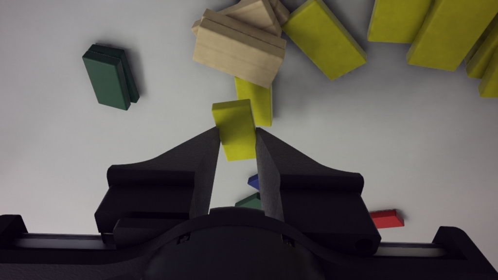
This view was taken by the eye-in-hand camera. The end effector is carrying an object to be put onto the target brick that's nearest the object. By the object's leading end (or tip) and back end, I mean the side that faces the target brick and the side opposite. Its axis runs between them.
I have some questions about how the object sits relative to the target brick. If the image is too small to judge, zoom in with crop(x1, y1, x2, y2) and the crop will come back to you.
crop(190, 20, 340, 170)
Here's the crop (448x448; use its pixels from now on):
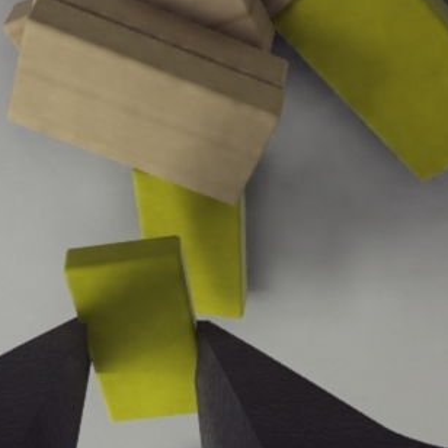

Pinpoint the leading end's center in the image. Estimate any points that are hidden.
(143, 323)

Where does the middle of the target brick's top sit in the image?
(189, 251)

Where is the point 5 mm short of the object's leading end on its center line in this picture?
(142, 340)

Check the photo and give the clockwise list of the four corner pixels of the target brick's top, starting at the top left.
(130, 170), (240, 181), (240, 321), (146, 309)

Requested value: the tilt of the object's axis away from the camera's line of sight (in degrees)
42.9 degrees

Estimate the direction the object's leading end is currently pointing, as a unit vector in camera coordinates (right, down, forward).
[-0.01, -0.71, 0.71]

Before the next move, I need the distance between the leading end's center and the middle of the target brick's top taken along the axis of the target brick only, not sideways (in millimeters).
21.2 mm

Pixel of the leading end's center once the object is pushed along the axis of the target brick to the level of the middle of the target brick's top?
(165, 246)

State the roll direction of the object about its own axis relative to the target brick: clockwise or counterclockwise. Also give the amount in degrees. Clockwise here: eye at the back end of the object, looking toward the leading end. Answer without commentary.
counterclockwise, 6.7 degrees

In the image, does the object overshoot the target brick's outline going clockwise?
No.

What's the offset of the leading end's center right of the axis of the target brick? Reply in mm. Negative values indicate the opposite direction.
-5.0

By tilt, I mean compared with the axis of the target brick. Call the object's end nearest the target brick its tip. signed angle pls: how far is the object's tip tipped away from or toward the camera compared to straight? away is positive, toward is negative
+10.4°

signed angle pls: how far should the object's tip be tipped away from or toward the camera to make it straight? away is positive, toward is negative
-10.4°

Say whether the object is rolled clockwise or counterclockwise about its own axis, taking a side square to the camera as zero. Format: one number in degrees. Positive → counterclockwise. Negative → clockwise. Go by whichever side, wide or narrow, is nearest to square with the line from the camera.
+11.5

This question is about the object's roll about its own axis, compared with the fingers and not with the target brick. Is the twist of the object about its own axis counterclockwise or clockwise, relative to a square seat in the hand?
counterclockwise
